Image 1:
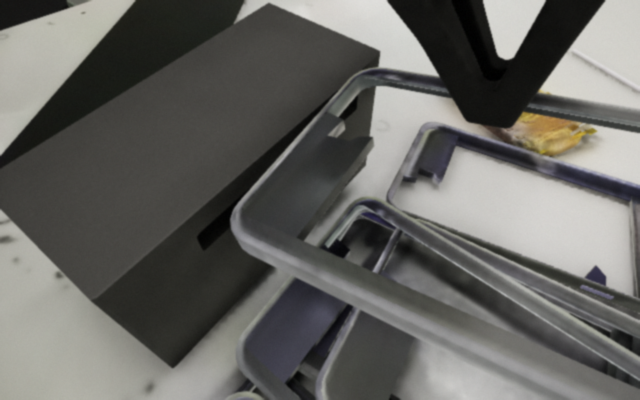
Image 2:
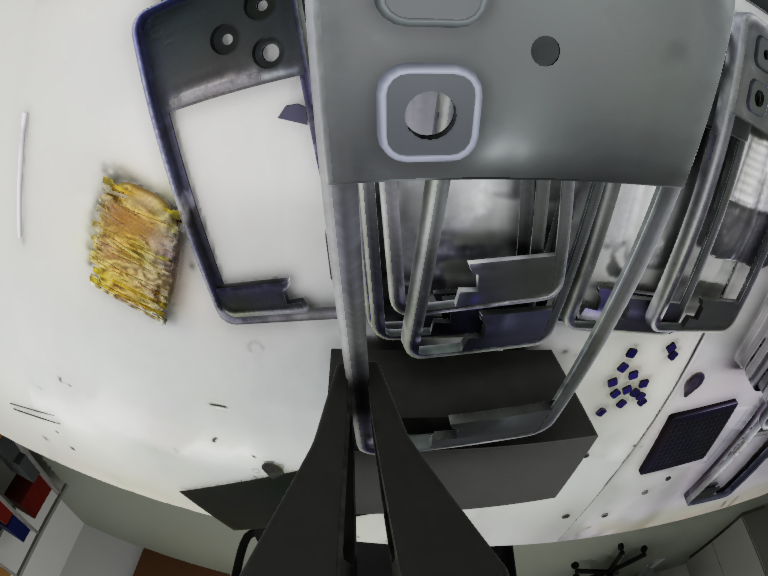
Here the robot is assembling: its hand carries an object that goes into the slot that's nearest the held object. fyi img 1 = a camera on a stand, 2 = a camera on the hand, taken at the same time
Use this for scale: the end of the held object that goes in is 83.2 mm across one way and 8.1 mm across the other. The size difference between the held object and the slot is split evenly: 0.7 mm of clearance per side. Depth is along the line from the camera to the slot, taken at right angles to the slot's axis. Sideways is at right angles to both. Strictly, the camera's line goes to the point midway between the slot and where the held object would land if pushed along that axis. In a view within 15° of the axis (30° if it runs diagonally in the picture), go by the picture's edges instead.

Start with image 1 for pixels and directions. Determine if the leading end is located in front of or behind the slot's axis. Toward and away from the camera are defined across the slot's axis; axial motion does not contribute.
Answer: in front
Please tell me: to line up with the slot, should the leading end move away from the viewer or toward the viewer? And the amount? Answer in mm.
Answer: 9.4 mm away
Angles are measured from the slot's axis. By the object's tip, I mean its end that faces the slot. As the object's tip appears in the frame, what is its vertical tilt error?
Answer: Tip tilted down
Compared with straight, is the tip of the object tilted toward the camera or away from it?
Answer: The tip is tilted 7° away from the camera.
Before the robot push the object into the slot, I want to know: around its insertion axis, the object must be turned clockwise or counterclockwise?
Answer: Clockwise
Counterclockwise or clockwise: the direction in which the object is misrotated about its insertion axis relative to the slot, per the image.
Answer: counterclockwise
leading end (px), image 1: (302, 141)
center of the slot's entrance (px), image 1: (289, 162)
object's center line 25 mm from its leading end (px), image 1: (368, 160)
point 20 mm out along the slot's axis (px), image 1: (333, 190)
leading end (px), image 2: (456, 439)
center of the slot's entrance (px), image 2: (453, 424)
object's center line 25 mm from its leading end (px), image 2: (465, 411)
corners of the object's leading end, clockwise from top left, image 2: (369, 439), (533, 419), (538, 435), (370, 456)
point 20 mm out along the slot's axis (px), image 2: (461, 394)
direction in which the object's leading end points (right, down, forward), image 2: [0.01, 0.72, 0.69]
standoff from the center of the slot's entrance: 5.2 mm
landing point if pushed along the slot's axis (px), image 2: (453, 446)
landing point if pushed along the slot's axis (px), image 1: (290, 134)
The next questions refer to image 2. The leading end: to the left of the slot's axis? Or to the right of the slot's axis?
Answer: right
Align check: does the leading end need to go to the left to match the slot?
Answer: yes
